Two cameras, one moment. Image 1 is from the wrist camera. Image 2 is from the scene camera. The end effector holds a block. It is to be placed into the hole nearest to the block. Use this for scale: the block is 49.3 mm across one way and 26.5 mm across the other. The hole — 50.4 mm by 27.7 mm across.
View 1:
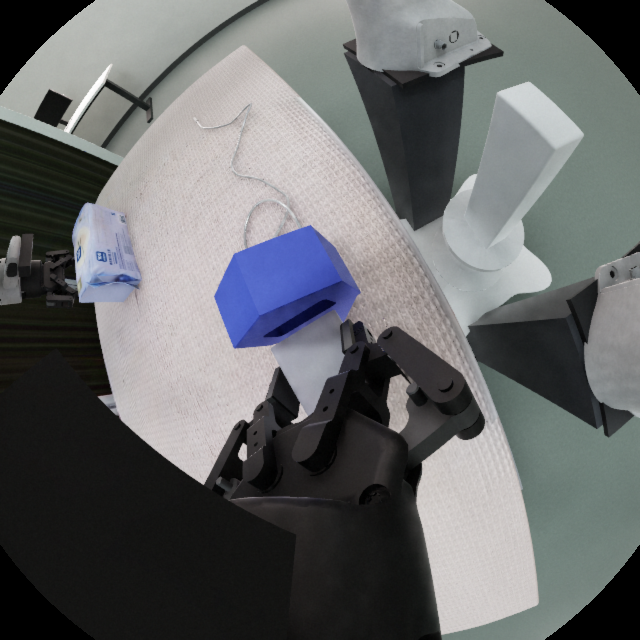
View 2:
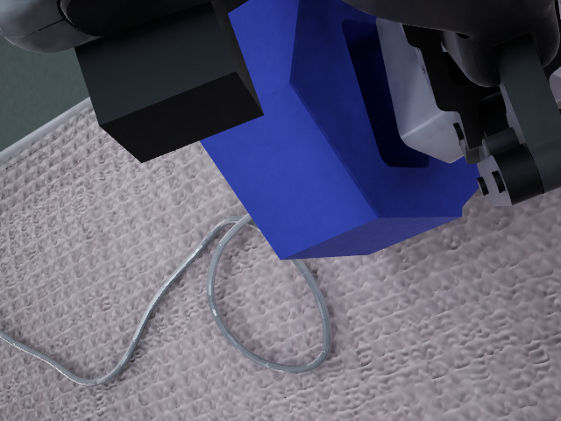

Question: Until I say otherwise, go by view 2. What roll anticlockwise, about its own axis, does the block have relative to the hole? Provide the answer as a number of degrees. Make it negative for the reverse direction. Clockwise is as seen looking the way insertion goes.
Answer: -16

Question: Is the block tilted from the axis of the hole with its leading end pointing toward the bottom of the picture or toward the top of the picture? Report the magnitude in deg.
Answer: down, 5 deg

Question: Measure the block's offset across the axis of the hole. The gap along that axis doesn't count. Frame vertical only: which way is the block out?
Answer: Toward the bottom

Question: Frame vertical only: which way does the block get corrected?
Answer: Toward the top

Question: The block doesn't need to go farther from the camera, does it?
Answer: No, it doesn't.

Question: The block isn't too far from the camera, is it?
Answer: Yes, it is.
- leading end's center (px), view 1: (305, 332)
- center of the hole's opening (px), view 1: (299, 319)
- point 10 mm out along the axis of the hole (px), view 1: (306, 333)
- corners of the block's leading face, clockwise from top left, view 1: (268, 349), (334, 308), (337, 317), (280, 352)
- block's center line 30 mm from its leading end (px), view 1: (327, 370)
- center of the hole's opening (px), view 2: (386, 93)
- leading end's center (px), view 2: (414, 88)
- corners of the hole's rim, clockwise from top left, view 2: (338, 17), (388, 27), (432, 168), (383, 166)
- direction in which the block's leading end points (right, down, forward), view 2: [-0.68, 0.42, 0.60]
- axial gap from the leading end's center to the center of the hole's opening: 8.7 mm
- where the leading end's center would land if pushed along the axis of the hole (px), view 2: (393, 99)
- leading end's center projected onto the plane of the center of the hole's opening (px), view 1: (299, 321)

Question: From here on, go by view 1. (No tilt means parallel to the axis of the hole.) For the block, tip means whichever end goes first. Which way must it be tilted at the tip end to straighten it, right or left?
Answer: right

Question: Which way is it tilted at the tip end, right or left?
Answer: left
